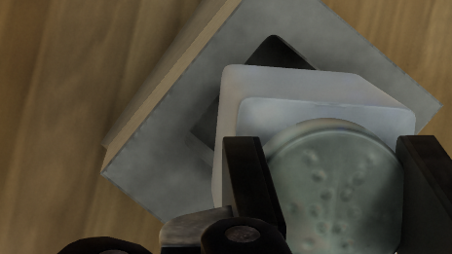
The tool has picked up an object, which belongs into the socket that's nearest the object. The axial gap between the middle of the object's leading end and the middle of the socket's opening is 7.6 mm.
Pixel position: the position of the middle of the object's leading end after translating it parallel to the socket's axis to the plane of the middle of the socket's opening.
(281, 130)
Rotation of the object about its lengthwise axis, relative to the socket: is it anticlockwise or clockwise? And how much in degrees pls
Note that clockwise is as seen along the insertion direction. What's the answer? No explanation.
anticlockwise, 34.7°
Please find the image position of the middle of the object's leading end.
(285, 135)
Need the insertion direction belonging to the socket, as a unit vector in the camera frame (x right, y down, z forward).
[0.00, -0.22, 0.98]
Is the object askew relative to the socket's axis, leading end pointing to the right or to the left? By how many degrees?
left, 0.1°
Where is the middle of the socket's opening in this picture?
(280, 131)
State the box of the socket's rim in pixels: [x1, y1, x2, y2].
[179, 29, 382, 228]
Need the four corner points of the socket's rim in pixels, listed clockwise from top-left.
(272, 29), (382, 122), (288, 228), (179, 141)
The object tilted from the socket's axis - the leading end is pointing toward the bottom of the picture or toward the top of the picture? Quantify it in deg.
up, 1.4°
